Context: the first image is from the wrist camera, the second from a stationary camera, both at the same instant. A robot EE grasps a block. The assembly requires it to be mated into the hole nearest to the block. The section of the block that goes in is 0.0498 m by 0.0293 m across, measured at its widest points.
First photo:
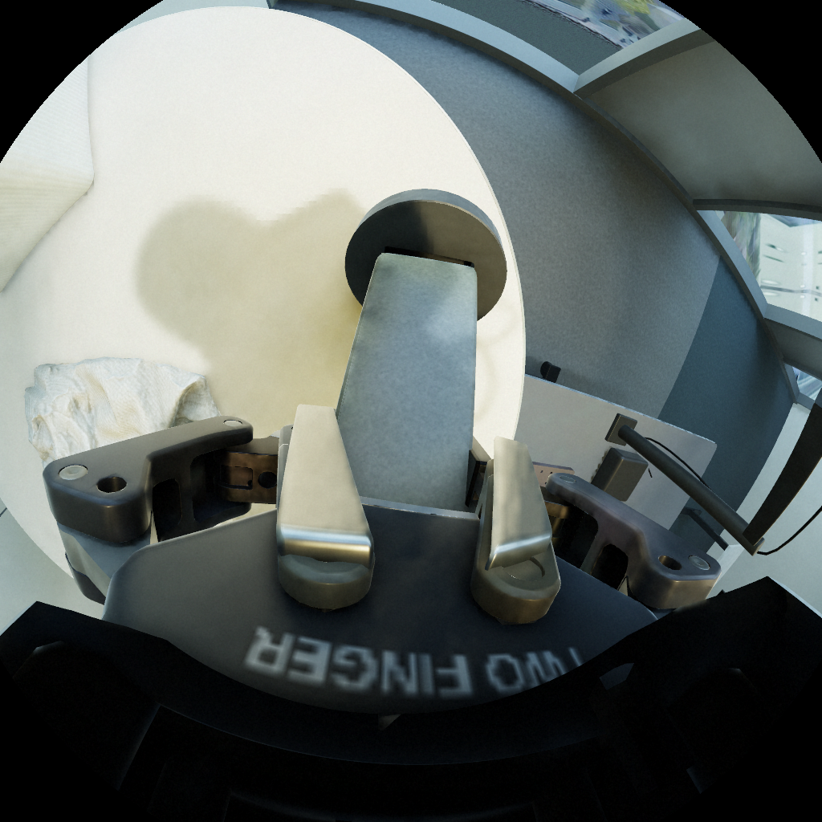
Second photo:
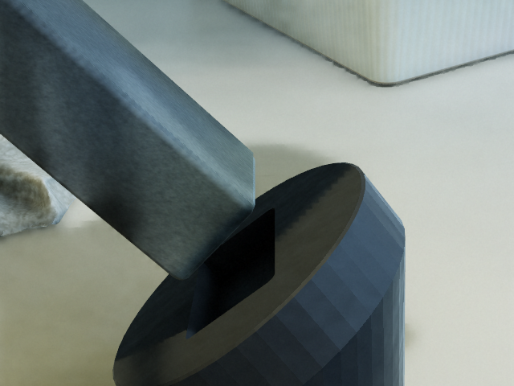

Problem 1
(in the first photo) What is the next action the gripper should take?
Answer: Swing the block's back end 8° to the near side, pivoting on its leading end. Move the block 8 mm to the far side. Then slide it straight in.

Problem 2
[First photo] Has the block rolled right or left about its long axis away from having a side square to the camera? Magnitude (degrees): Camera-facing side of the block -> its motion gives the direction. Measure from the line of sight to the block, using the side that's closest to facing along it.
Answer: right, 2°

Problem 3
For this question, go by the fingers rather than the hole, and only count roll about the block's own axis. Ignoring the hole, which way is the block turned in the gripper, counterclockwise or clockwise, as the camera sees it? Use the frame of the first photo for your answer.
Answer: It's turned counterclockwise in the gripper.

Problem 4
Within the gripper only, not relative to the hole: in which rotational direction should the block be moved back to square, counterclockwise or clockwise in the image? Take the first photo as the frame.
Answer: Clockwise
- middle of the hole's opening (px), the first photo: x=424, y=275
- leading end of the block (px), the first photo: x=425, y=277
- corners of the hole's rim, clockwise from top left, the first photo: x=382, y=245, x=475, y=263, x=462, y=304, x=378, y=289
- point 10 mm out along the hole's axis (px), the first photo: x=423, y=285
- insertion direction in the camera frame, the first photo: [0.10, -0.83, 0.55]
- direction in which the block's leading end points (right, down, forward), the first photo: [0.12, -0.90, 0.42]
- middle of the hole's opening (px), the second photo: x=233, y=267
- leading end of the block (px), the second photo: x=224, y=218
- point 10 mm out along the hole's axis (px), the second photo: x=211, y=243
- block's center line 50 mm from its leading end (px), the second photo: x=88, y=101
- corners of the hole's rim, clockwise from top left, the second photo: x=200, y=260, x=274, y=205, x=274, y=277, x=184, y=341
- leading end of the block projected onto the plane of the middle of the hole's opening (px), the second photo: x=254, y=252
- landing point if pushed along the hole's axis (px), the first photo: x=427, y=264
